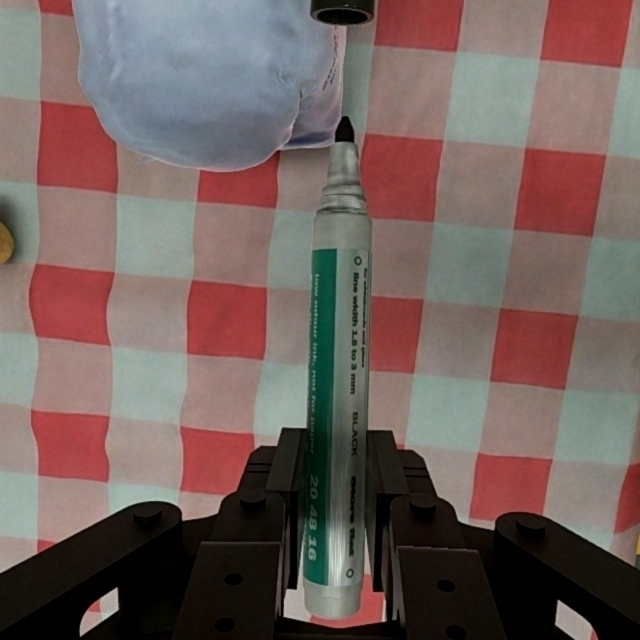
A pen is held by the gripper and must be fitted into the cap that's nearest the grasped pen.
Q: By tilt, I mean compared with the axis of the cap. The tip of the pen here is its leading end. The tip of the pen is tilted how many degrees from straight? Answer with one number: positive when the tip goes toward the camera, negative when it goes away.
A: -13°

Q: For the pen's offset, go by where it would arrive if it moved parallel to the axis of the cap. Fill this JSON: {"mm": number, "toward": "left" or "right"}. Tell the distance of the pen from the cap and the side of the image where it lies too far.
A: {"mm": 2.0, "toward": "right"}
